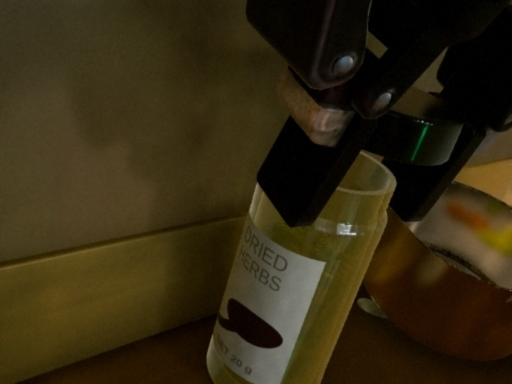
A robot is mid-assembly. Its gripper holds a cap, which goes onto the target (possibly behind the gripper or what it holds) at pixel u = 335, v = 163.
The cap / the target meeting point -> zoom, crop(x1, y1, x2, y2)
crop(232, 50, 512, 330)
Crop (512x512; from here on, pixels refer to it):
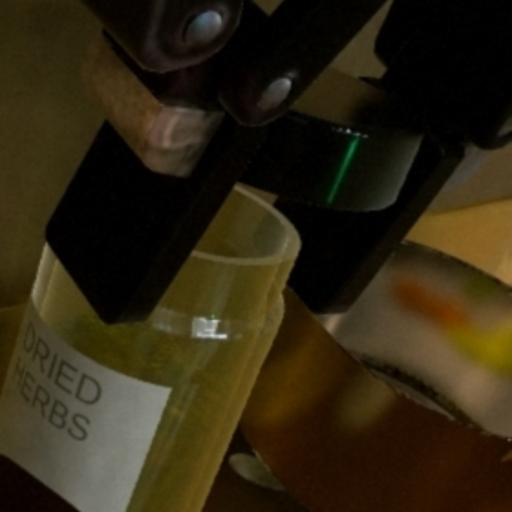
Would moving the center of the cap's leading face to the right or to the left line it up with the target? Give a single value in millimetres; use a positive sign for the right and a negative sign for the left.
-7.7
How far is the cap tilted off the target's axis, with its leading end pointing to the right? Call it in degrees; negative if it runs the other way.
-0.8
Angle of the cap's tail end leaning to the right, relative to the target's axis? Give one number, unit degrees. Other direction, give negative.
0.8
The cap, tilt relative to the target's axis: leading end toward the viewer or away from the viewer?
toward
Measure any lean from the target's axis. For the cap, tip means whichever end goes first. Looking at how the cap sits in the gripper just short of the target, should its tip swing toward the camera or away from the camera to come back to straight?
Its tip should swing 1.7° away from the camera.
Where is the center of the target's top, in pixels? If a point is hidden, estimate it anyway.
(188, 206)
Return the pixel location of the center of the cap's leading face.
(260, 147)
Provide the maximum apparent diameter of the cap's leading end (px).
282 px
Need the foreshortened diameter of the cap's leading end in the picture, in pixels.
73 px
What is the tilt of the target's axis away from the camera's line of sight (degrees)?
69.3°
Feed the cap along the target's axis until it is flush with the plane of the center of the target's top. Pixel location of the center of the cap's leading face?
(232, 222)
